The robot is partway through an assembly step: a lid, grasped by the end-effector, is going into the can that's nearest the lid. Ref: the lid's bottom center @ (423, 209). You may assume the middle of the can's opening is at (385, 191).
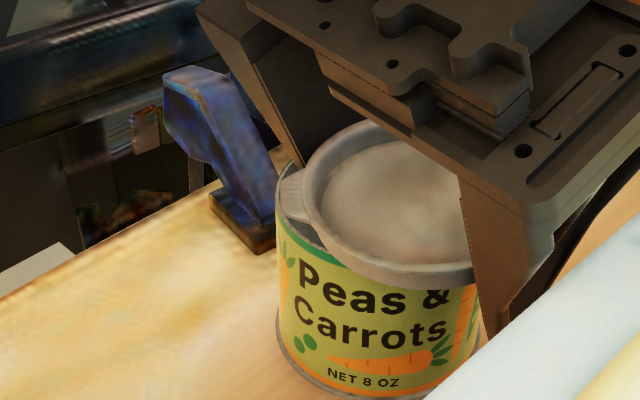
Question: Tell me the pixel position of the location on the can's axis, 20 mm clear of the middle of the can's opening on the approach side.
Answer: (388, 133)
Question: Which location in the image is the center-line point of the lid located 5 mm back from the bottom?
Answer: (424, 195)
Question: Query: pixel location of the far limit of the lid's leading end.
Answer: (426, 143)
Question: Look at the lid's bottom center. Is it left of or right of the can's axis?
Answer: right
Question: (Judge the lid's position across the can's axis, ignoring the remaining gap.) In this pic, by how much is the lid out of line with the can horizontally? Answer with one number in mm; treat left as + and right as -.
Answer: -11.0 mm
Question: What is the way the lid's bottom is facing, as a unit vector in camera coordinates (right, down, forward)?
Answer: [0.05, 0.76, 0.65]
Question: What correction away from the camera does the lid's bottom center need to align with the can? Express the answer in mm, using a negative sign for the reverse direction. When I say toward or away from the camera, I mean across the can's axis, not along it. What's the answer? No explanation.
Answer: +14.7
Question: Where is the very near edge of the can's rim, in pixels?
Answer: (377, 261)
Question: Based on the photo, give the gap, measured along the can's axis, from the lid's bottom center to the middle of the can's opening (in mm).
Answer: 5.9 mm
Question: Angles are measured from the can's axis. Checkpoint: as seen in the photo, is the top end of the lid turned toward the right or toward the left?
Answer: left
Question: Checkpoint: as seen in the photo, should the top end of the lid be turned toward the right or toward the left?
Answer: right
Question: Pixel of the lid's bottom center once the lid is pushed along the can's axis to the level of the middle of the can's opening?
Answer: (422, 226)
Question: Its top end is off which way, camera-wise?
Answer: Toward the camera.
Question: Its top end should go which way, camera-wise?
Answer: Away from the camera.
